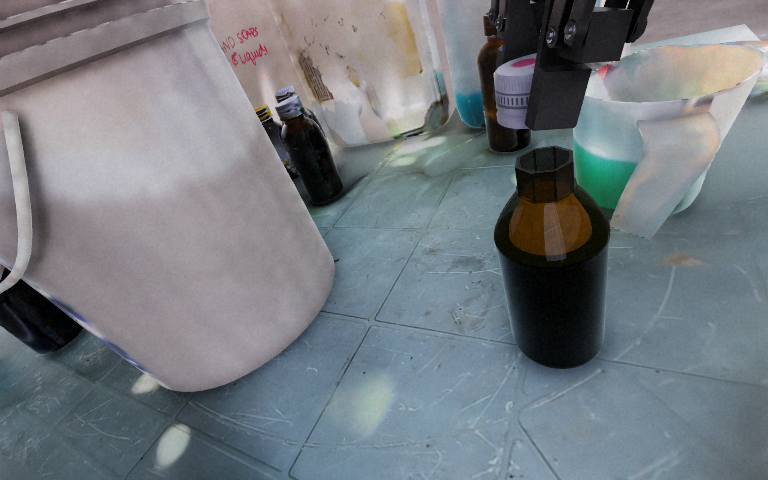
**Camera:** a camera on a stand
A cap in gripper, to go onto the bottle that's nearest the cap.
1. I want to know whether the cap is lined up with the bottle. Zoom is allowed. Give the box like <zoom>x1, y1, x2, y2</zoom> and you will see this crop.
<zoom>440, 0, 640, 200</zoom>
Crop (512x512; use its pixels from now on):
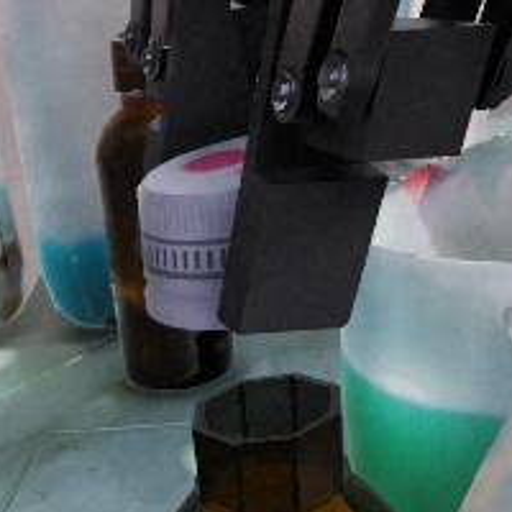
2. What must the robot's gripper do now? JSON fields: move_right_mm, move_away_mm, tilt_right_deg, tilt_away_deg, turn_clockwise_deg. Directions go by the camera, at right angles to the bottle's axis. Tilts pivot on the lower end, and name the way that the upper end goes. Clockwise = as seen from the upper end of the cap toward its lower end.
{"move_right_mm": 1.5, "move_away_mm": 0.7, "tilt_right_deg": -2, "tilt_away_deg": -1, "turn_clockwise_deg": 0}
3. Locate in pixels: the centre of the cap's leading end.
[246, 289]
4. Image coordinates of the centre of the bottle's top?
[265, 406]
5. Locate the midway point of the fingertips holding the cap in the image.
[232, 278]
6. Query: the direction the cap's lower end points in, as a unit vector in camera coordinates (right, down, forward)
[0.27, 0.79, 0.56]
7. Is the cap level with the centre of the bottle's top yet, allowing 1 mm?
no
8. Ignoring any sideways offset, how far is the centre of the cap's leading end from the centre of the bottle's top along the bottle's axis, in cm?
2.05 cm
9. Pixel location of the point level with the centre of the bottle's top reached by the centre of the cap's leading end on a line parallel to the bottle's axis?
[256, 410]
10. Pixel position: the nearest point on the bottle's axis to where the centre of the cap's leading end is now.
[257, 285]
